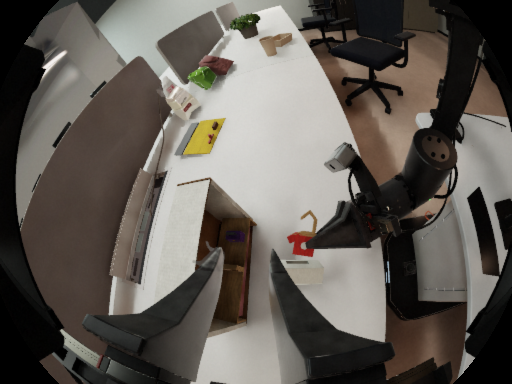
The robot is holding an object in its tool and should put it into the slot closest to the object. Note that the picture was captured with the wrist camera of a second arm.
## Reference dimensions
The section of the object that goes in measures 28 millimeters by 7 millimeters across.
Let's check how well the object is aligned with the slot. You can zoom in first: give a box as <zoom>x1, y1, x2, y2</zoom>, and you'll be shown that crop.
<zoom>260, 180, 360, 280</zoom>
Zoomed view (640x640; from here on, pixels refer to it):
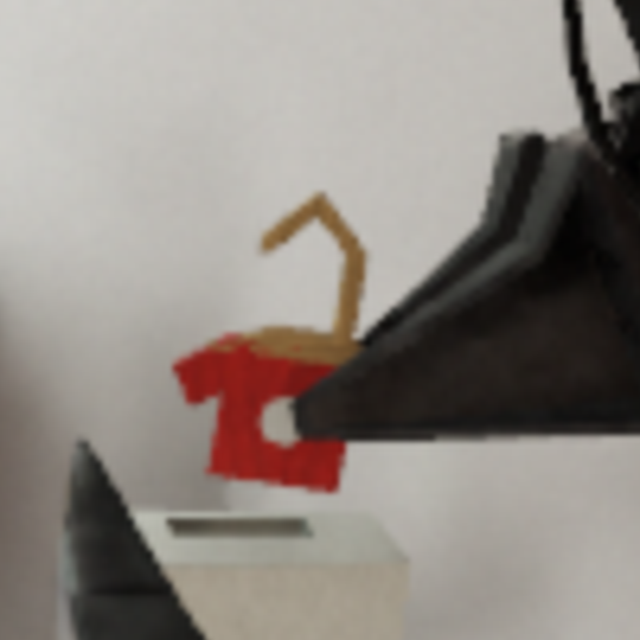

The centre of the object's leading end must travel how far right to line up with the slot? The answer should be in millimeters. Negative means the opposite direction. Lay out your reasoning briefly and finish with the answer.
Leading end at [272, 480], slot at [239, 527]
Gap along the axis ≈ 13.8 mm
Pushed straight in, it lands at [265, 539]
Its miss has a component of 27.2 px right
Scale that way ≈ 4.57 px/mm
Offset = 27.2 / 4.57 = 6.0 mm
Answer: -6.0

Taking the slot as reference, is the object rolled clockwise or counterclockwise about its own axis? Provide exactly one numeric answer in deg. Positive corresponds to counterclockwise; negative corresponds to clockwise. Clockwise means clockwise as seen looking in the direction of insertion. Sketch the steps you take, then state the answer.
Across its leading end, its midline runs from [207, 470] to [336, 489]
Matched to the slot, that would run from [208, 474] to [334, 485]
So it's rolled about 12° clockwise
Answer: -12

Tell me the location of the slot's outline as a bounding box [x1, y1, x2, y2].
[165, 517, 314, 535]

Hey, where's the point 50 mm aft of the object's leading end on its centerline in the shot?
[312, 249]

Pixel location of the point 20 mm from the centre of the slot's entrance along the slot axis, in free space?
[248, 441]

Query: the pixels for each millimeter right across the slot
4.5

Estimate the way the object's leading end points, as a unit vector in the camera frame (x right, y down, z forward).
[-0.13, 0.99, 0.00]
